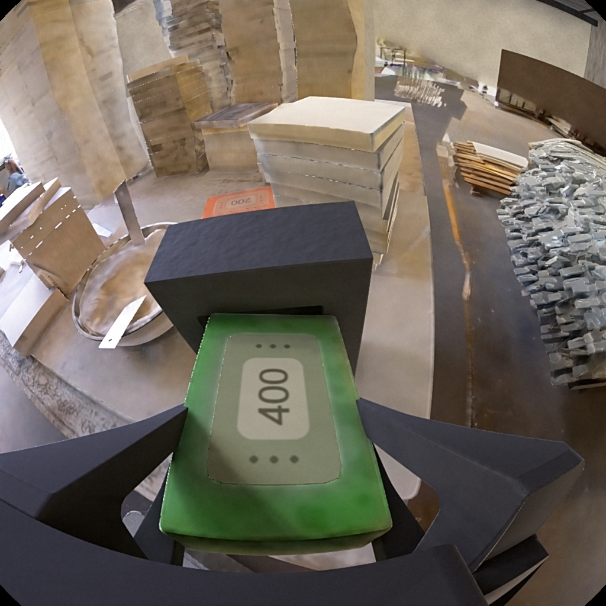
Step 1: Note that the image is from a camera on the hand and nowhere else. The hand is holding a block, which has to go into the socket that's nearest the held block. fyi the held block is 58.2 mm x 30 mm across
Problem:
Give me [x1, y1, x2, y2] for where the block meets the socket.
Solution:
[30, 190, 390, 550]
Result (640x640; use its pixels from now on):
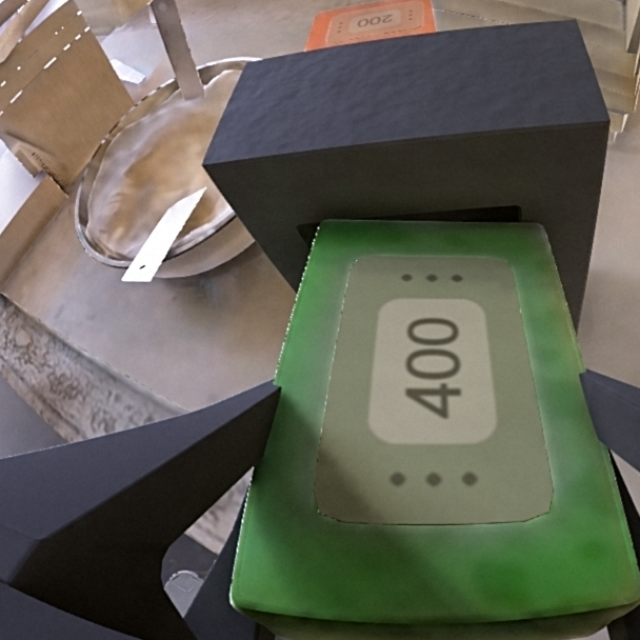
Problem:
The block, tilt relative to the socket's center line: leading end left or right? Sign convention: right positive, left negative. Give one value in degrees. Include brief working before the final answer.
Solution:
Leading end at [431, 264]
50 mm back along its center line: [431, 421]
If it were straight, that would be at [431, 449]
The difference has a component of 0.7 px left
At about 4.69 px/mm, that's 0.7 / 4.69 = 0.1 mm
Its tail end leans asin(0.1 / 50) = 0° that way
So: 0
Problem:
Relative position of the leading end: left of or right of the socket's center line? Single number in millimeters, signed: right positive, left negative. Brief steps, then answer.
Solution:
Leading end at [431, 264], socket at [414, 248]
Gap along the axis ≈ 5.0 mm
Pushed straight in, it lands at [431, 248]
Its miss has a component of 17.0 px right
Scale that way ≈ 3.61 px/mm
Offset = 17.0 / 3.61 = 4.7 mm
So: +4.7
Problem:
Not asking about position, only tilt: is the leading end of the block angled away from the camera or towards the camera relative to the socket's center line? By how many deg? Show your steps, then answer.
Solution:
If it were straight, the block would be seen about 59° from end-on
It's seen about 39° from end-on
Its tail end leans 59 - 39 = 20° towards the camera, so its leading end points away from the camera
So: 20° away
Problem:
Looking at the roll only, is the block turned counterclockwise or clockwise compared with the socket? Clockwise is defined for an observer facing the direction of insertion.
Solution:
clockwise
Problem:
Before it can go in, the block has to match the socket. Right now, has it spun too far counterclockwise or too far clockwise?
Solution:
clockwise
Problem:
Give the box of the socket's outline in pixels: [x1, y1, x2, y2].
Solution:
[293, 203, 524, 283]
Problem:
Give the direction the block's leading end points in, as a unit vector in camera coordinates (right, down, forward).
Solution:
[-0.08, -0.53, 0.84]
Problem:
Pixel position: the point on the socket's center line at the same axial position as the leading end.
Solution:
[414, 264]
